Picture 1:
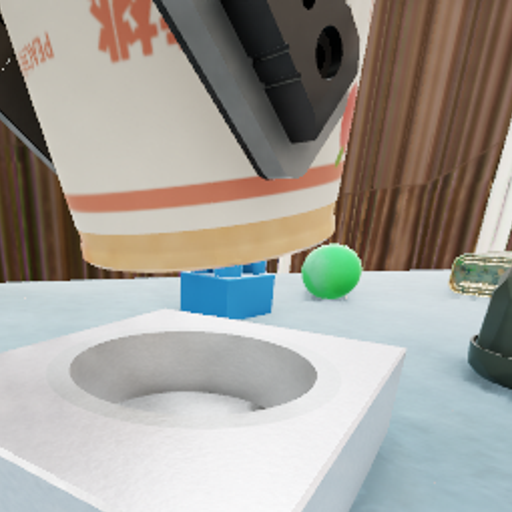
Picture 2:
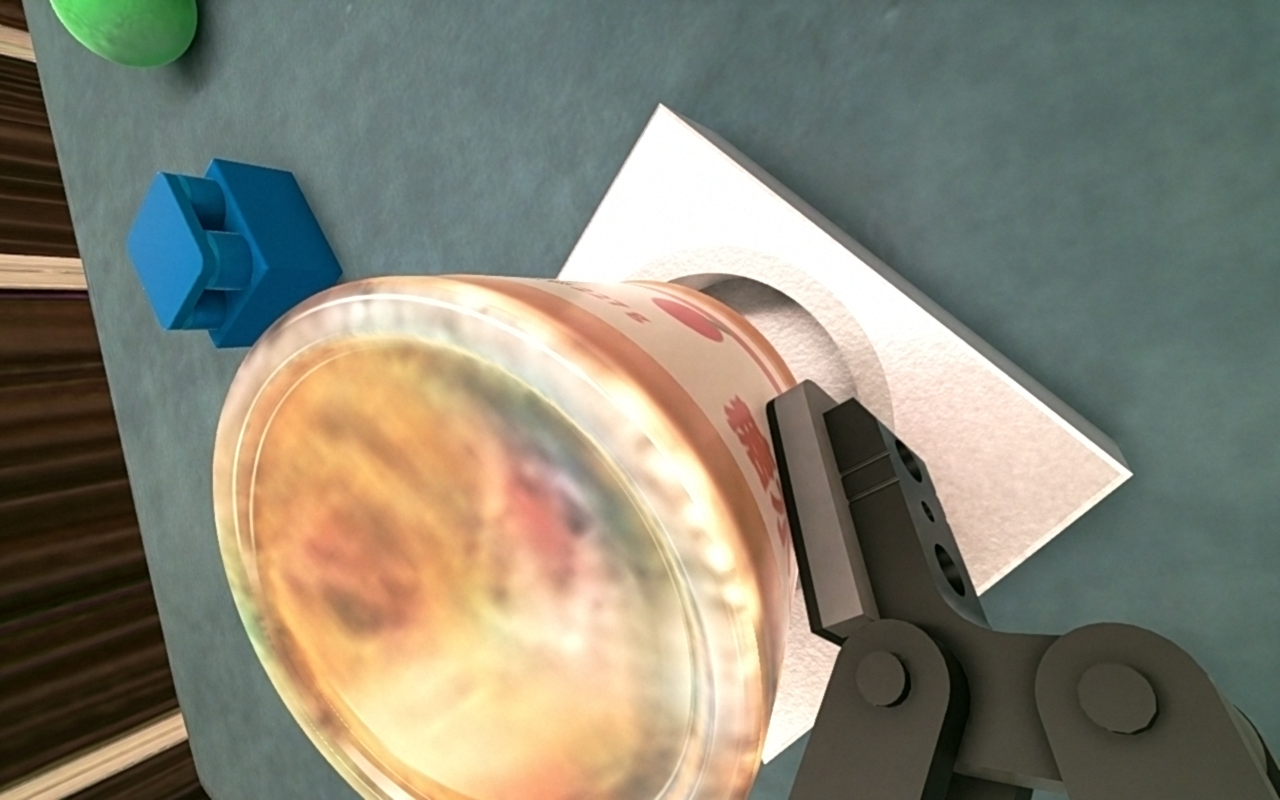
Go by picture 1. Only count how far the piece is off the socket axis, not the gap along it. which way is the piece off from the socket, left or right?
right

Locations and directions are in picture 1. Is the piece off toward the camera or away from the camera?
toward the camera

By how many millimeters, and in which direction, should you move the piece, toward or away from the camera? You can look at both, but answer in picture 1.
4.9 mm away from the camera

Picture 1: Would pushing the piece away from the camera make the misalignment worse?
No

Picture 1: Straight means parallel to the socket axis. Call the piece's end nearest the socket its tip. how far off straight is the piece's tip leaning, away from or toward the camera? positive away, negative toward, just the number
+7°

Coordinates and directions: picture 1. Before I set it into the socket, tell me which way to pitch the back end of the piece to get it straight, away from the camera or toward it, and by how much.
Away from the camera by 7°

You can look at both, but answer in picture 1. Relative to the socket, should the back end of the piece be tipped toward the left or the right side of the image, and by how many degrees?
Toward the right side, 7 degrees

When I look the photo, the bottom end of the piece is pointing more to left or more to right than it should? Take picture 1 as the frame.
right

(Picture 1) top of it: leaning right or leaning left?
left
